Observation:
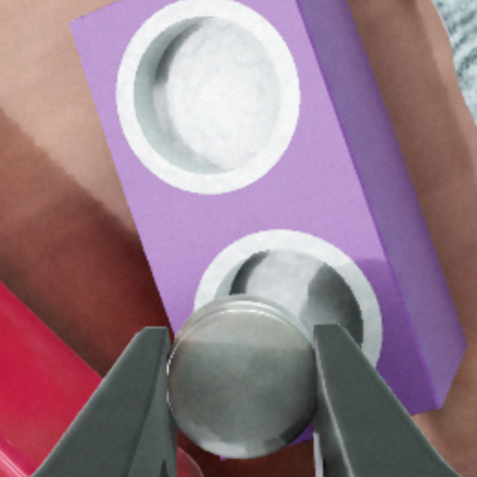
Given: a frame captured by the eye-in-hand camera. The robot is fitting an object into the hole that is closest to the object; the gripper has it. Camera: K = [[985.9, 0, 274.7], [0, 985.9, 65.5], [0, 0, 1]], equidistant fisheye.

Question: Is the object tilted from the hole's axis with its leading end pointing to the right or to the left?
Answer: Left
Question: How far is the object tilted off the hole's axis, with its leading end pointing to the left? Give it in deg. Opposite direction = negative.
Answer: +19
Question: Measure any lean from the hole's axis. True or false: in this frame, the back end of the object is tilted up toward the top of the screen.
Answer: True
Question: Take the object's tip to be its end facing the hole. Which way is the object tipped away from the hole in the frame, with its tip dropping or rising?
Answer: dropping
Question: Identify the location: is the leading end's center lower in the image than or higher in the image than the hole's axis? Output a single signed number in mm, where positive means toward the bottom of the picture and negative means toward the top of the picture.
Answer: +0.5
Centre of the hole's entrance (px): x=285, y=326
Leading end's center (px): x=243, y=364
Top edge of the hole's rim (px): x=285, y=249
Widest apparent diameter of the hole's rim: 158 px
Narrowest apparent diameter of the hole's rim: 145 px
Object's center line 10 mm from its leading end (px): x=242, y=383
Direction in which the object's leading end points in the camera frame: [-0.02, 0.10, 0.99]
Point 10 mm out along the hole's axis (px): x=260, y=348
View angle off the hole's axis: 24 deg
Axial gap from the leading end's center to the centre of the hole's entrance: 15.4 mm
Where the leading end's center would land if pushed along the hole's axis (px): x=282, y=329
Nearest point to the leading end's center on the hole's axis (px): x=245, y=361
